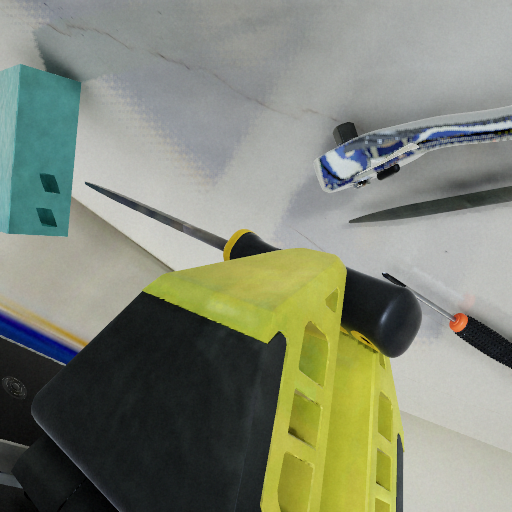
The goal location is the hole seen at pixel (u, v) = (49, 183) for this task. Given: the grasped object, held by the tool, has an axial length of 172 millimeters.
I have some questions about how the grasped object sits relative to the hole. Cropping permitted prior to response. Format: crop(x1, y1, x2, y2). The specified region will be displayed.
crop(20, 120, 130, 230)
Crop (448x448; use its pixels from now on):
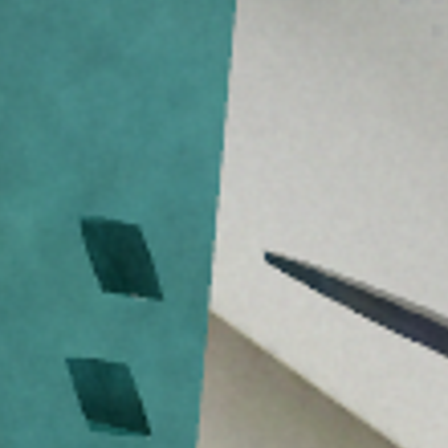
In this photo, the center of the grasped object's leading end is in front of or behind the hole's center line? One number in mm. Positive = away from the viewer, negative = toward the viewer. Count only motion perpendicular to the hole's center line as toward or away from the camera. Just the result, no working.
7.1
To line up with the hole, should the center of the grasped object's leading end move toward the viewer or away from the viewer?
toward
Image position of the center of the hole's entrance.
(120, 258)
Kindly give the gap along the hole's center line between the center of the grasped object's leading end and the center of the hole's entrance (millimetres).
24.6 mm
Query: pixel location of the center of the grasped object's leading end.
(268, 256)
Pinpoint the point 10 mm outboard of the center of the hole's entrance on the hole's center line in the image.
(154, 261)
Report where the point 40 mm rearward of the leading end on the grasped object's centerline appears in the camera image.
(431, 329)
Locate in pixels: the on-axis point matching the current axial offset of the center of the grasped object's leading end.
(208, 267)
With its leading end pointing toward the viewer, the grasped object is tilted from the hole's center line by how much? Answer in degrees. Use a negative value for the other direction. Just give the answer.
-2
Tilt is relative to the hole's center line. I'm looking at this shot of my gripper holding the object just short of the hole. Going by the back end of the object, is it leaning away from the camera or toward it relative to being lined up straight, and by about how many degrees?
Toward the camera, 2°
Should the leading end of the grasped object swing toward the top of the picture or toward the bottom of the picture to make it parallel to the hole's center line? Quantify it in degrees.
down, 9°
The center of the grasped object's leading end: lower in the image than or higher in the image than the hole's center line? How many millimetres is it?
higher, 2.0 mm
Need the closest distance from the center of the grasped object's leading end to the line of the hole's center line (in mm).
7.3 mm
